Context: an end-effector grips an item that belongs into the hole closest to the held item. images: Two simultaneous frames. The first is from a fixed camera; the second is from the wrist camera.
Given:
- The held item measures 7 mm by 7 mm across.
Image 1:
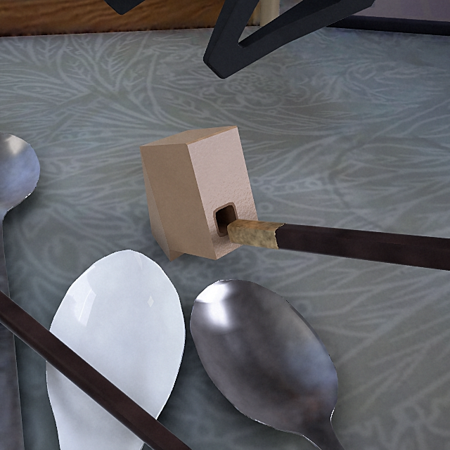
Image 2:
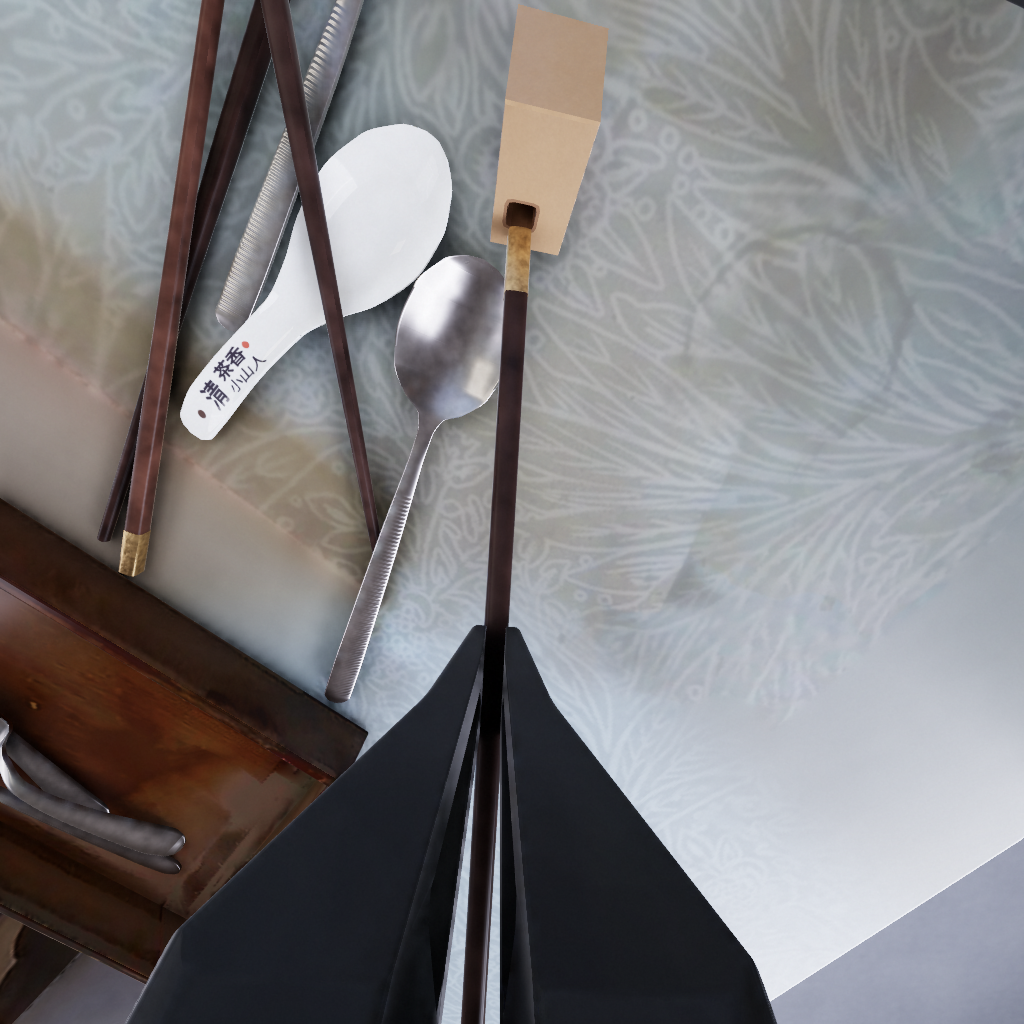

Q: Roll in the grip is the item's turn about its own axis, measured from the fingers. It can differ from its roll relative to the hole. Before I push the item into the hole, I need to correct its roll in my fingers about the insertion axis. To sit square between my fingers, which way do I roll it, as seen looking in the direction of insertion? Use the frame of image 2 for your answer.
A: Counterclockwise
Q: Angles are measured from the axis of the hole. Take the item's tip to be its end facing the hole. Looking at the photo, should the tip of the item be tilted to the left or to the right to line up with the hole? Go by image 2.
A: To the right.
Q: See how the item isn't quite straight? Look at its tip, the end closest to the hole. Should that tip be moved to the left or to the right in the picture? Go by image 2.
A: Right
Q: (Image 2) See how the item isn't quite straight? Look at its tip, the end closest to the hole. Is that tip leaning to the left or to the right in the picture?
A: Left
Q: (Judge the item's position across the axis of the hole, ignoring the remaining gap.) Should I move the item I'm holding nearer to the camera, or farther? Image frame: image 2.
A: I should move it nearer.
